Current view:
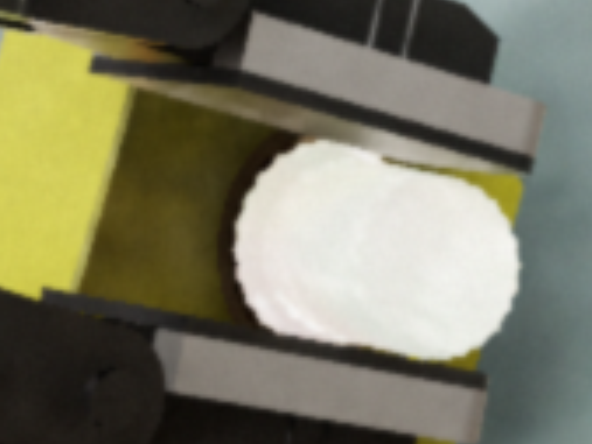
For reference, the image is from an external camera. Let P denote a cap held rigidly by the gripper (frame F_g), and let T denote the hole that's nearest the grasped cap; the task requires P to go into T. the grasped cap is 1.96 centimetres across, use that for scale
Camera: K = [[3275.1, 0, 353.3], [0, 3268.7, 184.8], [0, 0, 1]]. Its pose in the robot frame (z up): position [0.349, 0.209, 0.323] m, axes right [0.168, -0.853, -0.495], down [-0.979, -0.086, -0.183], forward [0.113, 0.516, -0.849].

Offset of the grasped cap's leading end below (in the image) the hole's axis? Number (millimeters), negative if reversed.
-0.4
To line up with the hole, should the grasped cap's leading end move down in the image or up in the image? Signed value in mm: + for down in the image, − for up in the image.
+0.4
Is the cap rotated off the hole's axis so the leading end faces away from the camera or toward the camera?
away
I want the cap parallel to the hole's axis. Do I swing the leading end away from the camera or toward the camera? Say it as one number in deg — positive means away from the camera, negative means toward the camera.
-11
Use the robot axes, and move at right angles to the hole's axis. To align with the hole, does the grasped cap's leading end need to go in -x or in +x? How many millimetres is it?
+x, 0.1 mm
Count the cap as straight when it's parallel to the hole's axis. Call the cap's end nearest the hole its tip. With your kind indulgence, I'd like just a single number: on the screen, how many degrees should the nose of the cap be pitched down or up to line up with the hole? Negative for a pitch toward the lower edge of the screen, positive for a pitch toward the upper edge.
-3°
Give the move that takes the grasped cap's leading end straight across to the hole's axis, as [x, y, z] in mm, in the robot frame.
[0.1, -0.8, -3.0]
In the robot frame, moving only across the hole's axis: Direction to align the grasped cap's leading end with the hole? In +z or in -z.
-z
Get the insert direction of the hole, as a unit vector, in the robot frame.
[0.00, 0.96, -0.27]
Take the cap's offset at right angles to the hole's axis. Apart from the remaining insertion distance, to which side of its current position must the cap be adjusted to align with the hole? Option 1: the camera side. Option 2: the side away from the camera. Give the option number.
2
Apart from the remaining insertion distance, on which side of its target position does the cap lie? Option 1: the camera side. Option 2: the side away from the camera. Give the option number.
1
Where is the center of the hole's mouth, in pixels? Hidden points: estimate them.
[311, 245]
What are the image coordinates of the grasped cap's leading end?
[317, 242]
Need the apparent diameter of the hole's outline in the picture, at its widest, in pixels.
220 px
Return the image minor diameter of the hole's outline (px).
158 px
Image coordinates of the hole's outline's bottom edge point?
[304, 355]
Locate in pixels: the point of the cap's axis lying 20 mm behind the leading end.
[433, 259]
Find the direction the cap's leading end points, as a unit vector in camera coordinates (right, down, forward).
[-0.53, -0.07, 0.85]
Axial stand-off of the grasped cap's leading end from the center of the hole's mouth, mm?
4.2 mm
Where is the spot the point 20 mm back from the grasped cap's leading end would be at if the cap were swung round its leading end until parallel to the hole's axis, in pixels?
[466, 252]
